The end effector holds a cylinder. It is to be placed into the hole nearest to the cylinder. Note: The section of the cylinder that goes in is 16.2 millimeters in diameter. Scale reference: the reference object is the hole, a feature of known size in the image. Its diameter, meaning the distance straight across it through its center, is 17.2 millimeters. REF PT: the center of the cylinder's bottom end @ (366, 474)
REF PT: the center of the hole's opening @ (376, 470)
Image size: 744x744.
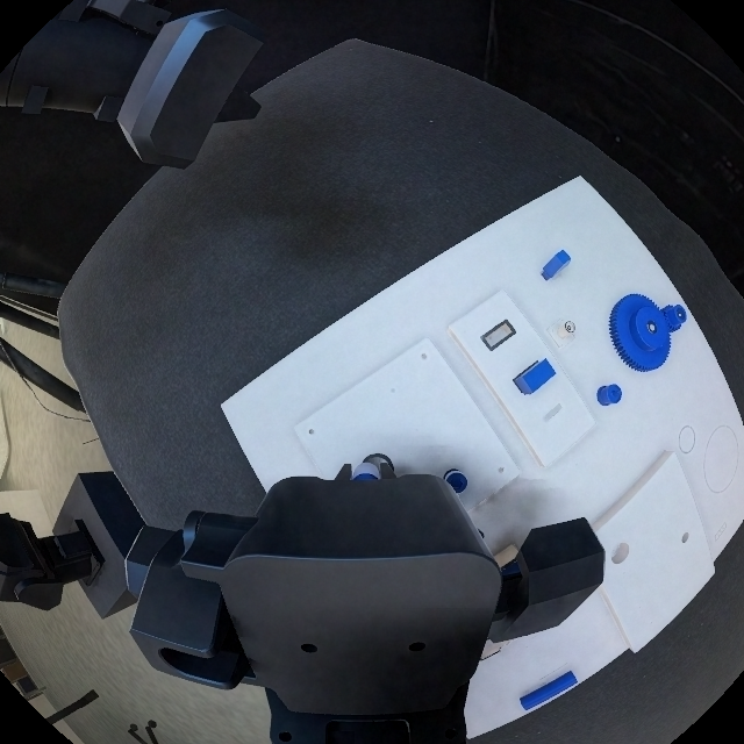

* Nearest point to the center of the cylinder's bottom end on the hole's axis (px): (376, 471)

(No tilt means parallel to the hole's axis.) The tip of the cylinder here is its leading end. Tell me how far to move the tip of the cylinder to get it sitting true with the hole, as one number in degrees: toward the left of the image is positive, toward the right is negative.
-8°

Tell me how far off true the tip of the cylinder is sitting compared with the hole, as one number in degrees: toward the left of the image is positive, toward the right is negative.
8°

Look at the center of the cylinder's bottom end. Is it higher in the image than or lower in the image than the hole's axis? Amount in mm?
Lower, 3 mm

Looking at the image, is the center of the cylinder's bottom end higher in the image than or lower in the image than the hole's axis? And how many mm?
Lower, 3 mm
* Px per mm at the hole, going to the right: 1.5
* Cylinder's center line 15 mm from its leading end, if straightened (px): (362, 478)

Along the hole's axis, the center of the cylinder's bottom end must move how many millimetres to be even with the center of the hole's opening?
Hard to tell from nearly end-on: probably 0 to 21 mm. A side view would help.
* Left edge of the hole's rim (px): (363, 470)
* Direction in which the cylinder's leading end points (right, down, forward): [-0.01, 0.17, 0.99]
